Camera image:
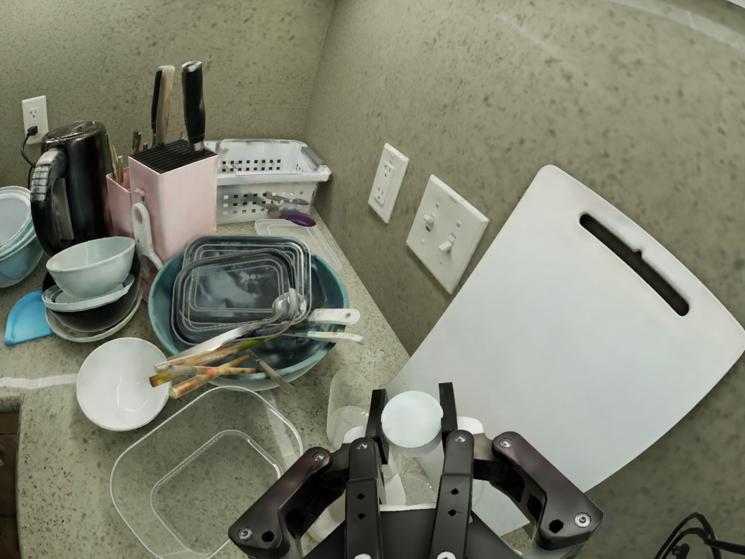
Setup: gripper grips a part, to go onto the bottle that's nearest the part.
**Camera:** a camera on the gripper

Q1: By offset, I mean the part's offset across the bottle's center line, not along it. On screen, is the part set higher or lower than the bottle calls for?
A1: higher
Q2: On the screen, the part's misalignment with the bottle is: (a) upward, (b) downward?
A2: (a) upward
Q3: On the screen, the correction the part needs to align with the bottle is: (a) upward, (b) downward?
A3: (b) downward
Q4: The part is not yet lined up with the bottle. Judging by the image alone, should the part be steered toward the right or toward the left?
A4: Toward the left
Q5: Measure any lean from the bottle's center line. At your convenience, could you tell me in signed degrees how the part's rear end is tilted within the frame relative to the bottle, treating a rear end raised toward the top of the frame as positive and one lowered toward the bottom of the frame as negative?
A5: -7°
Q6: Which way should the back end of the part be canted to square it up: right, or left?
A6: It should be canted right.
